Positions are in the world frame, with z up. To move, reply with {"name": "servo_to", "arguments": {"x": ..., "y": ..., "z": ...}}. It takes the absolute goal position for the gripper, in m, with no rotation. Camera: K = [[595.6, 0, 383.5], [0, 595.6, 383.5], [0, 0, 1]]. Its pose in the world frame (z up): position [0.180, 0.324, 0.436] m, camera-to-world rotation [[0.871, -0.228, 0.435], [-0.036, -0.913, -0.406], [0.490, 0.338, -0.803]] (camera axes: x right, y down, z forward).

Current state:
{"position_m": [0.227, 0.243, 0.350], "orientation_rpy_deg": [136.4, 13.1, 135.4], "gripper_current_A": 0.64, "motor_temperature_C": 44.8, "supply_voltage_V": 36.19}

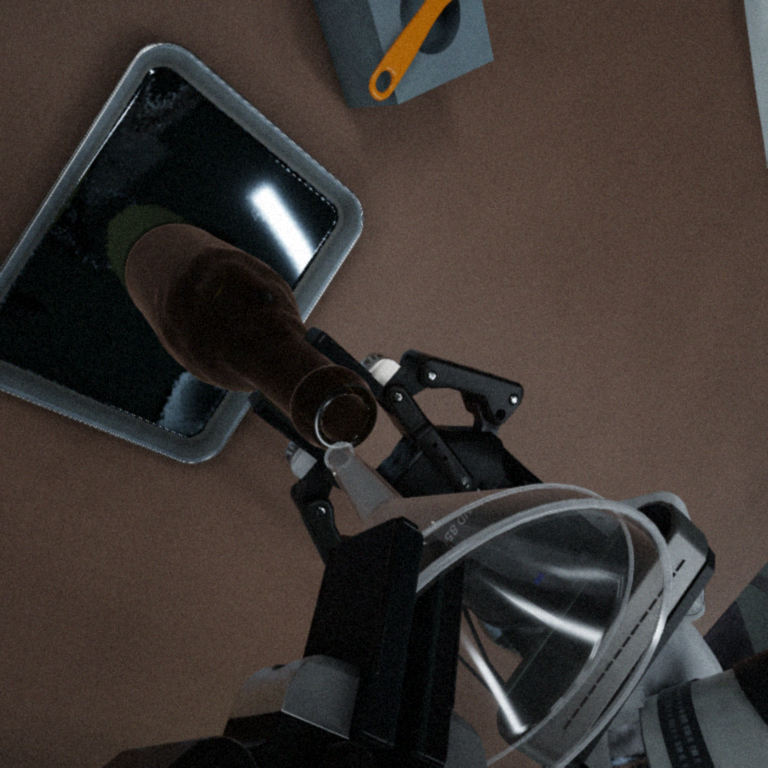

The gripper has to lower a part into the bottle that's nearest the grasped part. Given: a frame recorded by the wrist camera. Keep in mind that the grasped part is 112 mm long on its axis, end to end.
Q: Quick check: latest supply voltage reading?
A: 36.19 V
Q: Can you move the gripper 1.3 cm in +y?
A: {"name": "servo_to", "arguments": {"x": 0.227, "y": 0.256, "z": 0.350}}
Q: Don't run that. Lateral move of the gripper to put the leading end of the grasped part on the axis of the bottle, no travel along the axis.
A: {"name": "servo_to", "arguments": {"x": 0.233, "y": 0.255, "z": 0.350}}
